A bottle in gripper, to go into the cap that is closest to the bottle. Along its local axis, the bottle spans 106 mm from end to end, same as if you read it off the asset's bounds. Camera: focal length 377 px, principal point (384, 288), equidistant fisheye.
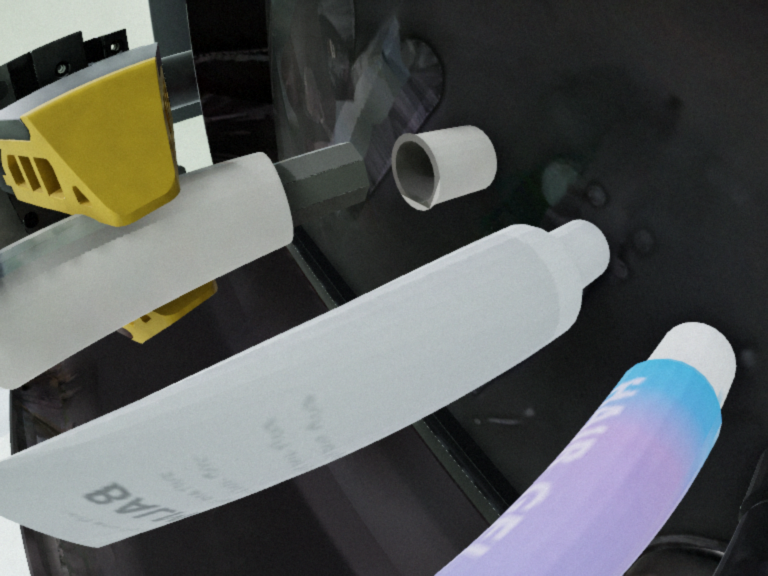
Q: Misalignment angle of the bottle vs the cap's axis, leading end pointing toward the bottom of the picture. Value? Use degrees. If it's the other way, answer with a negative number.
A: -1

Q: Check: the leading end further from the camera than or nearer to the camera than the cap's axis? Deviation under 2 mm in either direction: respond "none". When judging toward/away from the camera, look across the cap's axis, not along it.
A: none

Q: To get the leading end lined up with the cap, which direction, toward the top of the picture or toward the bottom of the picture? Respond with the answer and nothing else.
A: Down

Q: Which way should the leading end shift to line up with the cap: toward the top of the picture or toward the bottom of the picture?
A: Down
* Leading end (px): (352, 171)
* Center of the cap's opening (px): (414, 172)
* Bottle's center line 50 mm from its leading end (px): (168, 238)
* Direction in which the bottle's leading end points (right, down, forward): [0.83, -0.39, 0.39]
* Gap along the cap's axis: 19.2 mm
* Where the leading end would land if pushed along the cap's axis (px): (410, 156)
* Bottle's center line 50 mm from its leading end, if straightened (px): (167, 235)
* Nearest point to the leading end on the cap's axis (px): (357, 188)
